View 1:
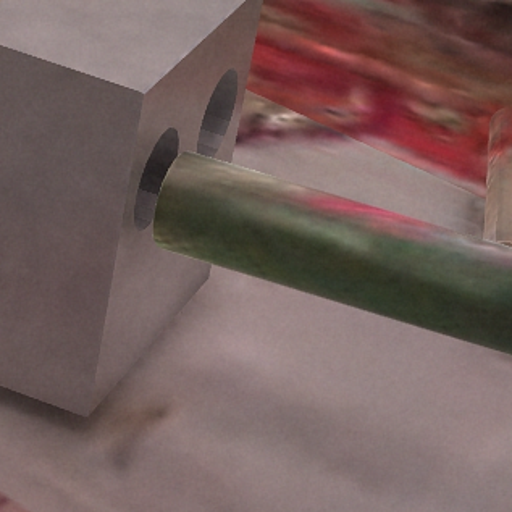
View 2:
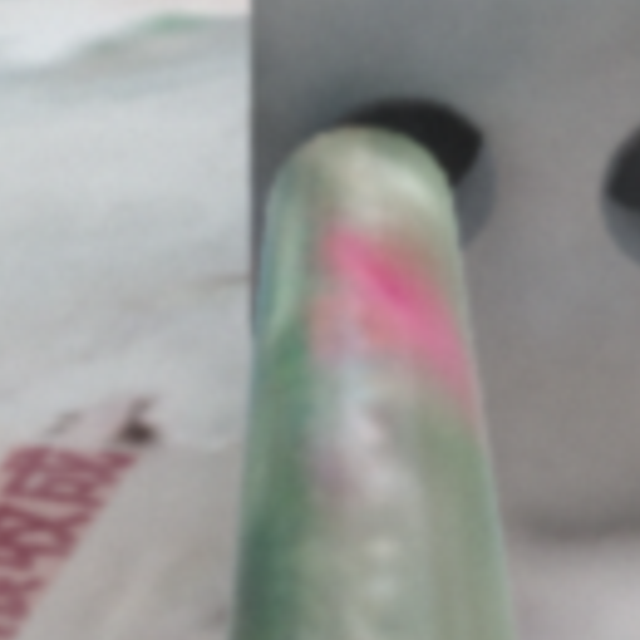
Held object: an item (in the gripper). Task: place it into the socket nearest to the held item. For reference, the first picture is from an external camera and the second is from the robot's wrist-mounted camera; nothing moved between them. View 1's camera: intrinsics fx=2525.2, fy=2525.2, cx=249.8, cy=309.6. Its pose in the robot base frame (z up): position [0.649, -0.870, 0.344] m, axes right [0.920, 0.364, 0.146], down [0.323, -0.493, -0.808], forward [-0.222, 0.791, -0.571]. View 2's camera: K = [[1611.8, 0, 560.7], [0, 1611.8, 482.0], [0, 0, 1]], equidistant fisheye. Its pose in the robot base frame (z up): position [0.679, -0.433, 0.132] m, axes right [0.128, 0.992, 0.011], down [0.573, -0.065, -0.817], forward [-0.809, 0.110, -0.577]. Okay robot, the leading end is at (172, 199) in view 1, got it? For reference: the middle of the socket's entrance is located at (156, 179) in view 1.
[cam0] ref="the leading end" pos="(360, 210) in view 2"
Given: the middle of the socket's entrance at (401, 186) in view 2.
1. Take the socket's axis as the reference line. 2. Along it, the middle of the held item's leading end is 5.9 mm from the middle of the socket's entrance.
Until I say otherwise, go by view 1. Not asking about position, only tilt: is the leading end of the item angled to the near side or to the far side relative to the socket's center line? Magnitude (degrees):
2° to the far side
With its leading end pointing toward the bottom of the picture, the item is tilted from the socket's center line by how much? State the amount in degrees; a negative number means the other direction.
2
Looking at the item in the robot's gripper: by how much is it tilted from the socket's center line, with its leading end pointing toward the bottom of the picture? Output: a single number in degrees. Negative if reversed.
2
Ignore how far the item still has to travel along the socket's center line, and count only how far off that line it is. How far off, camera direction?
4.2 mm too close to the camera.
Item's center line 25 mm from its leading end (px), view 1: (279, 231)
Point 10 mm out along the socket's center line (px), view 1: (198, 193)
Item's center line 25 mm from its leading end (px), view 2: (361, 301)
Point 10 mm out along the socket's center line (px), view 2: (404, 221)
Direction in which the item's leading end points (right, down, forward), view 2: [-0.12, -0.53, 0.84]
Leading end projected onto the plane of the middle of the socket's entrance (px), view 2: (359, 190)
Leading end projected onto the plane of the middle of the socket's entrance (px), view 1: (147, 190)
